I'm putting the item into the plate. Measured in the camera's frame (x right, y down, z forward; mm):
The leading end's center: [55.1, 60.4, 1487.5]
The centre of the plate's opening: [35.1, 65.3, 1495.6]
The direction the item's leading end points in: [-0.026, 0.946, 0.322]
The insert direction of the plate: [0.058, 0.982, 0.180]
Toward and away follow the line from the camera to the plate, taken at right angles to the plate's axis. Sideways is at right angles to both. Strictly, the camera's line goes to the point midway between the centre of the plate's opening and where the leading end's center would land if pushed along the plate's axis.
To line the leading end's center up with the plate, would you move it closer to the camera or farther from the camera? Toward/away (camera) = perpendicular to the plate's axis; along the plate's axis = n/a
farther
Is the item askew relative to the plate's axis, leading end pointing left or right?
left
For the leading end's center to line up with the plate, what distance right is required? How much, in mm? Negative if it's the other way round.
-20.5
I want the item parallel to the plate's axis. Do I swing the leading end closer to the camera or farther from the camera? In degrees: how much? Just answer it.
closer, 8°
